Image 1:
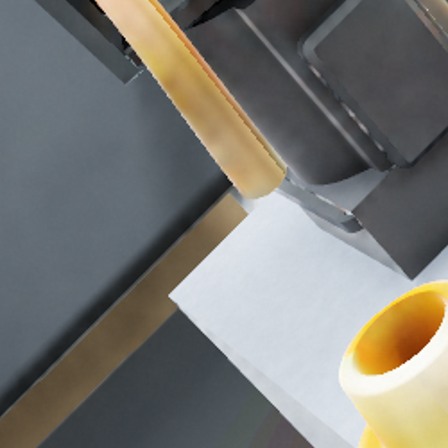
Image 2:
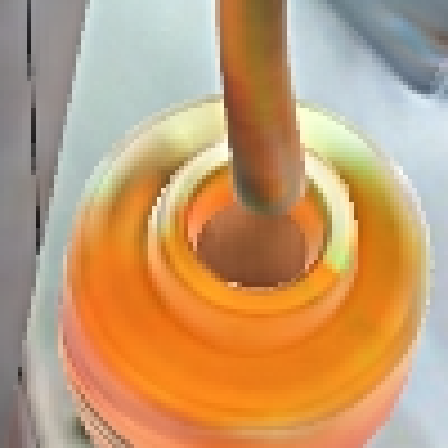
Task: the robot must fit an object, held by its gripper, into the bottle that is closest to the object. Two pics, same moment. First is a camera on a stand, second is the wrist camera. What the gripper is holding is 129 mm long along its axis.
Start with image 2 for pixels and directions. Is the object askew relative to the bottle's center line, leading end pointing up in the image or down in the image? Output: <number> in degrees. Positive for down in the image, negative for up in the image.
9
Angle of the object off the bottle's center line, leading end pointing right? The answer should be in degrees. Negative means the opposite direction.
0
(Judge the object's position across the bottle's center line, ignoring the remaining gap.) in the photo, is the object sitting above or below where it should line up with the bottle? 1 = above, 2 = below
2
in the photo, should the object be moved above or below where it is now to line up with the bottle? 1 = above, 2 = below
1
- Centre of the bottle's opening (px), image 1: (399, 334)
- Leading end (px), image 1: (267, 183)
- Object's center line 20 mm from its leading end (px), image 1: (170, 81)
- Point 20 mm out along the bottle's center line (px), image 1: (305, 231)
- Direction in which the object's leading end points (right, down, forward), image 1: [0.62, 0.57, 0.54]
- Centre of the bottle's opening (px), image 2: (257, 222)
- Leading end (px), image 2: (268, 186)
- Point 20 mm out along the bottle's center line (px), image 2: (266, 178)
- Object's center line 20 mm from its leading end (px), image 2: (279, 99)
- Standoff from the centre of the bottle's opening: 27.2 mm
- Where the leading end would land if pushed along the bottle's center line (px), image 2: (256, 245)
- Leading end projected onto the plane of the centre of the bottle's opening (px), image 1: (395, 324)
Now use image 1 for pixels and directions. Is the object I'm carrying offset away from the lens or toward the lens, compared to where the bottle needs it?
It's offset away from the lens.
